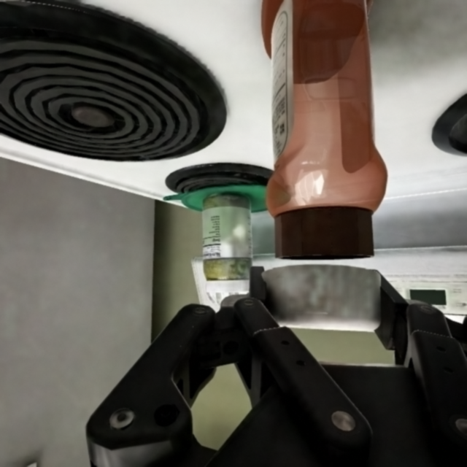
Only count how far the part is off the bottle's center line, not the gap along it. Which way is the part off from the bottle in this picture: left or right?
left
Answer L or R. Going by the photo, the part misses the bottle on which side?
L
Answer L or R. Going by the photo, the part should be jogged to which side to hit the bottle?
R
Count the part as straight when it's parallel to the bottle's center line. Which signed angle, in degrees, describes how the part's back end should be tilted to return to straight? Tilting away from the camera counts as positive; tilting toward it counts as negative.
+10°
